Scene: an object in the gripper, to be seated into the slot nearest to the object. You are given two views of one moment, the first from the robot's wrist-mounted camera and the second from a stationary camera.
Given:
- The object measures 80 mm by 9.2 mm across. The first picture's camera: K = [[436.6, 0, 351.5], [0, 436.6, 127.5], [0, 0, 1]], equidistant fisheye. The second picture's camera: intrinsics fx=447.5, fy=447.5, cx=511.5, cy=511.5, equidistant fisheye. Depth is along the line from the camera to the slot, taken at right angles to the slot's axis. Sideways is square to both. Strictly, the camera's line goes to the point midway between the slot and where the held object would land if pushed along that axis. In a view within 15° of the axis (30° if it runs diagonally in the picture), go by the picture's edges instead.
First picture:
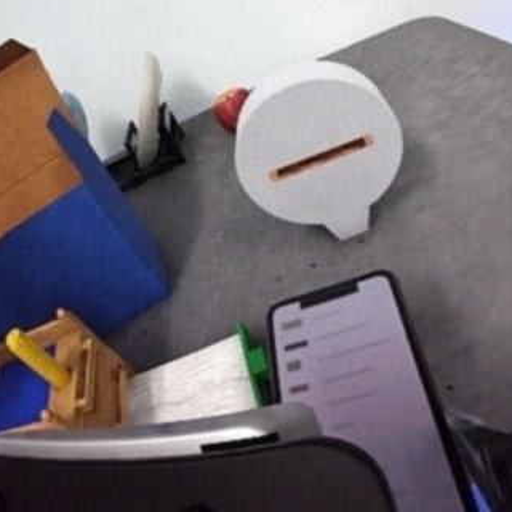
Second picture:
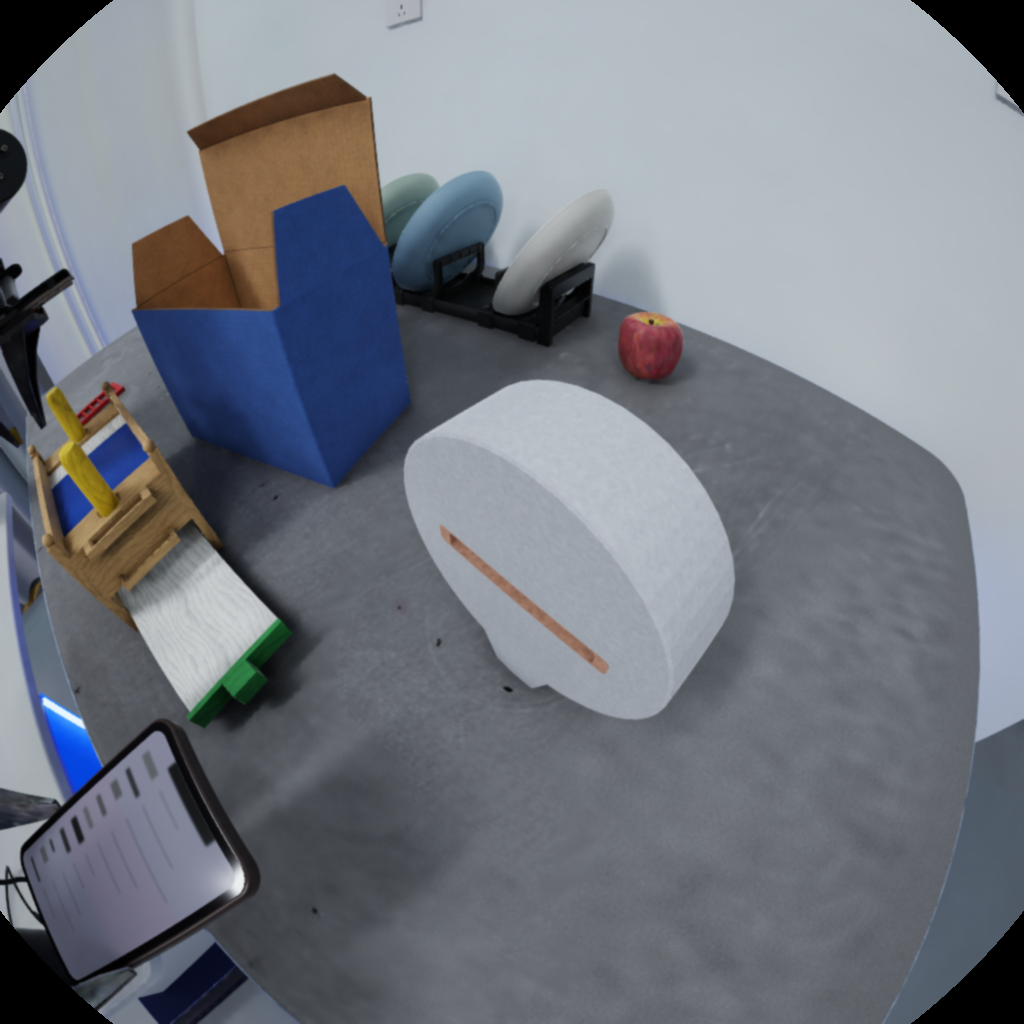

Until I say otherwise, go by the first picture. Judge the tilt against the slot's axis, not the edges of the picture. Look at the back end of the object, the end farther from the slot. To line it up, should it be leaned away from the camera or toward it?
Toward it
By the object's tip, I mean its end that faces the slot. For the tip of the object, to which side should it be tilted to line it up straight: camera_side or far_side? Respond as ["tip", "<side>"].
["tip", "far_side"]
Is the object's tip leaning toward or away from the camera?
It's leaning toward the camera.
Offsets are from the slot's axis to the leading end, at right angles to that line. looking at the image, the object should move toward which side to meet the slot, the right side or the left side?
the right side
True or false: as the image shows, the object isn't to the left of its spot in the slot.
False
